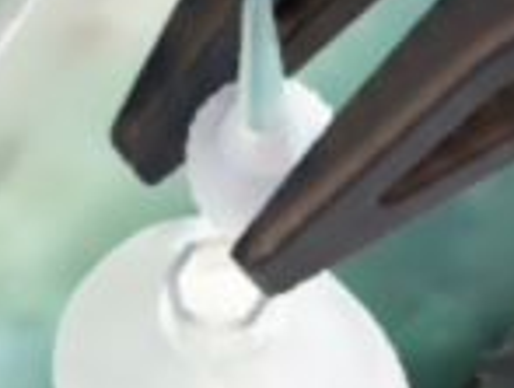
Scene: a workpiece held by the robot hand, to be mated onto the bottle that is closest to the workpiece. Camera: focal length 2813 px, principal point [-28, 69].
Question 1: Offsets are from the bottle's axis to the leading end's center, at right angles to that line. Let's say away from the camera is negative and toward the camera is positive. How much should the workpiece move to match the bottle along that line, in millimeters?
+6.5 mm

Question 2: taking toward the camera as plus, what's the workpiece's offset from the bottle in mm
-6.5 mm

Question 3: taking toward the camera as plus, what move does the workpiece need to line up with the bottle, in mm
+6.5 mm

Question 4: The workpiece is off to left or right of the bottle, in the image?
Right

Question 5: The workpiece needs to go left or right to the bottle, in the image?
Left

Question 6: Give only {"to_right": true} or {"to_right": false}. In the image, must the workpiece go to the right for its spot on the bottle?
{"to_right": false}
